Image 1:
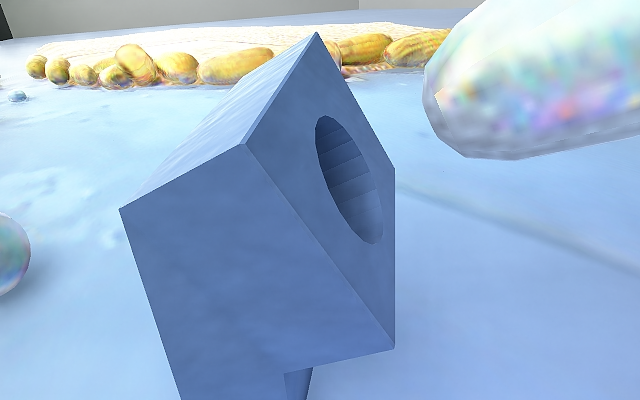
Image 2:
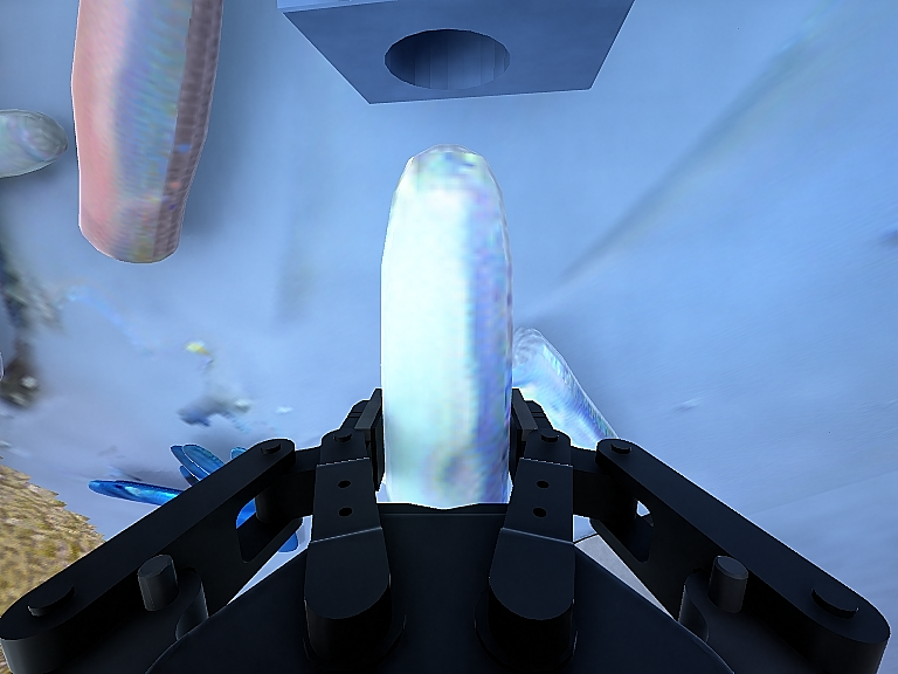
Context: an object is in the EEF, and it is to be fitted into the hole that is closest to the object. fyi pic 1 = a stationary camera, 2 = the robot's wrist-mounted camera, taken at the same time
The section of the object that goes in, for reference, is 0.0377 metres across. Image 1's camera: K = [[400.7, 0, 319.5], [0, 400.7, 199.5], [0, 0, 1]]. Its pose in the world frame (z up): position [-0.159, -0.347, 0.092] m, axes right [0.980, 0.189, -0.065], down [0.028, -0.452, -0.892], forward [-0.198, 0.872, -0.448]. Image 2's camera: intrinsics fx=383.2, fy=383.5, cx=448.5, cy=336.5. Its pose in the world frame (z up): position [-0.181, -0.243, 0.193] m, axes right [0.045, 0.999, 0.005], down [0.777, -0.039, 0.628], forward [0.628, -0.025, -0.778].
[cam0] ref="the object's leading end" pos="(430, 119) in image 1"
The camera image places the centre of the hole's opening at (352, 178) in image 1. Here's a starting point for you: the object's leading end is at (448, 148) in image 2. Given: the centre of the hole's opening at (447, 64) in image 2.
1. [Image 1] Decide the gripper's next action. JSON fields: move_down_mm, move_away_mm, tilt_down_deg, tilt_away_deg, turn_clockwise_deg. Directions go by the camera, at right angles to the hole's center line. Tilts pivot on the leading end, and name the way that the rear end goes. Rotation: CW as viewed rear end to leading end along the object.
{"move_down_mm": 6.2, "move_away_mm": 1.8, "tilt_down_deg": 1, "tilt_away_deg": 0, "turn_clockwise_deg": 0}
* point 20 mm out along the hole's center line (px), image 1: (419, 150)
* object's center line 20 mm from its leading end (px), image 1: (512, 80)
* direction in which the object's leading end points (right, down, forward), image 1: [-0.83, 0.36, 0.42]
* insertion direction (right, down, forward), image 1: [-0.84, 0.35, 0.41]
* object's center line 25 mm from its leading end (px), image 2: (448, 231)
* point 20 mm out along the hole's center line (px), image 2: (448, 133)
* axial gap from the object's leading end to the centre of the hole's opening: 26.0 mm
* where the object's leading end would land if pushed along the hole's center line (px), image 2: (447, 53)
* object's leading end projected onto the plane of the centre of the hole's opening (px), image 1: (341, 159)
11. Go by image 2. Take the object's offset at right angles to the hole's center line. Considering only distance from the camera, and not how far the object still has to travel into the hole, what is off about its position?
It is too close to the camera
